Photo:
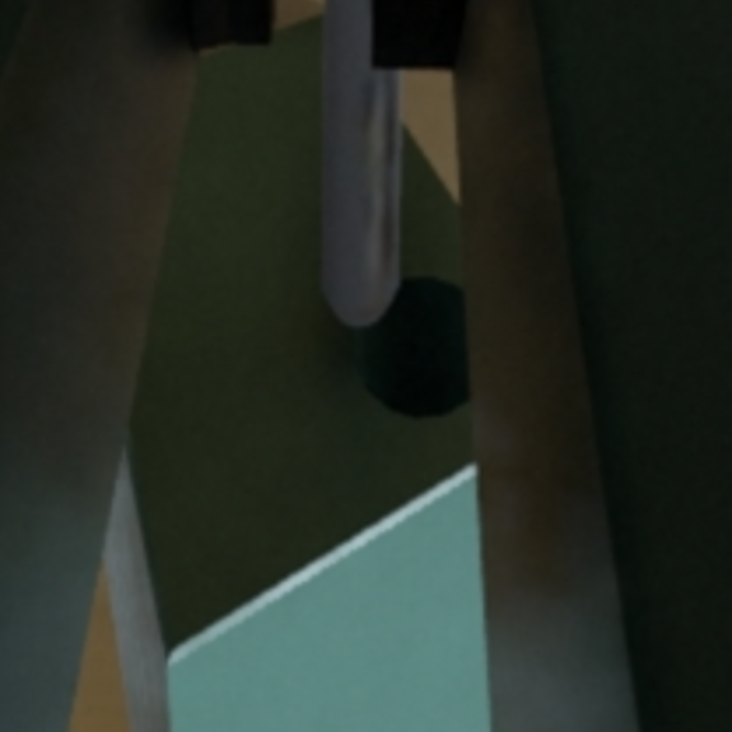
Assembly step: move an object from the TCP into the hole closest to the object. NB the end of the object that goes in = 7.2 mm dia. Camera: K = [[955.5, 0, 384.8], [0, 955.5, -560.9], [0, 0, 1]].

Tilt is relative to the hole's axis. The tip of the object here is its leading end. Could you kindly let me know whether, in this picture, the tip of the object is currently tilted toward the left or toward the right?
The tip is tilted toward the left.

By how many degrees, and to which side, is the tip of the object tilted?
3° to the left

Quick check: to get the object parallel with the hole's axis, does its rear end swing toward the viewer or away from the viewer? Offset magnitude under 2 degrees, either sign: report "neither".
neither

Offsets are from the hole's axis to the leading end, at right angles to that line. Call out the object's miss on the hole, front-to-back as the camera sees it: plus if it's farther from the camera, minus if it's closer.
+2.7 mm

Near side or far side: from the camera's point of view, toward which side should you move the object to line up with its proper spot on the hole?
Near side
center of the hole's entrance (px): [422, 342]
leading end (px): [359, 299]
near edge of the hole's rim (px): [428, 419]
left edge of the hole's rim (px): [352, 347]
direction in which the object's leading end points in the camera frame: [-0.01, 1.00, 0.07]
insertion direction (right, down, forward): [0.04, 1.00, 0.07]
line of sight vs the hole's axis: 43 degrees
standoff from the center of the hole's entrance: 1.8 mm
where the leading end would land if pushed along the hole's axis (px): [360, 317]
